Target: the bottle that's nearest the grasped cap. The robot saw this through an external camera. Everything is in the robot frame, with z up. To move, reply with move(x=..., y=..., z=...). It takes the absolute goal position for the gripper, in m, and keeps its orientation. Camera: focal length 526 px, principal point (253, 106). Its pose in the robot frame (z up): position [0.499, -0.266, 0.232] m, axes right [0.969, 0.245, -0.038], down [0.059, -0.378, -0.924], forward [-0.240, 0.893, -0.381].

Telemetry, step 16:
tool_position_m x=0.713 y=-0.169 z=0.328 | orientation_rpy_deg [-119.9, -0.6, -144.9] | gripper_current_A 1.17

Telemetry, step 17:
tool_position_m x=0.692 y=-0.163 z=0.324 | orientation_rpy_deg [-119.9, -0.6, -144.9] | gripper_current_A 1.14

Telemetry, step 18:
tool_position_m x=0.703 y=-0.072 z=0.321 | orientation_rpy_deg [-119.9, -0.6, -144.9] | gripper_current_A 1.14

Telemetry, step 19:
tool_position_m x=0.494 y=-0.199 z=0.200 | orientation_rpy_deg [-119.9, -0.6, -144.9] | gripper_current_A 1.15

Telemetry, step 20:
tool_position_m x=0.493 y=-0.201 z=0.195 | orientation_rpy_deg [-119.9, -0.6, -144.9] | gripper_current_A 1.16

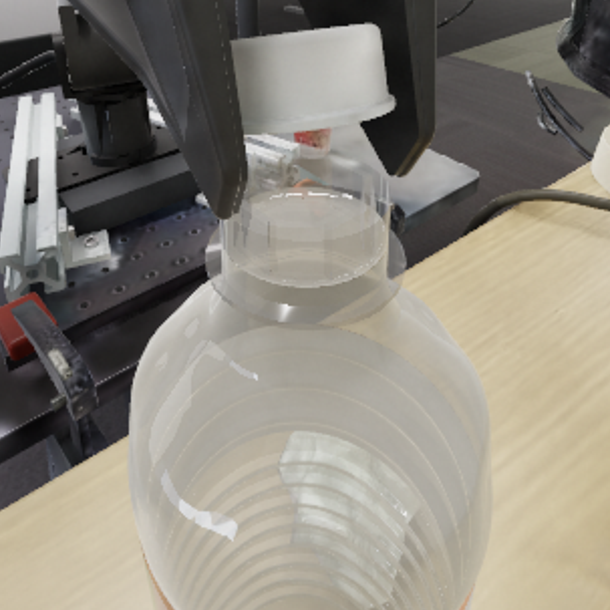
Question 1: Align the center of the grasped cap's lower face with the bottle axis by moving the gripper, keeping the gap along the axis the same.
move(x=0.495, y=-0.207, z=0.195)
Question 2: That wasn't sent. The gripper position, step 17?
x=0.692 y=-0.163 z=0.324
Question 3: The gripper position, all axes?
x=0.493 y=-0.201 z=0.195
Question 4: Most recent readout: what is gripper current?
1.16 A
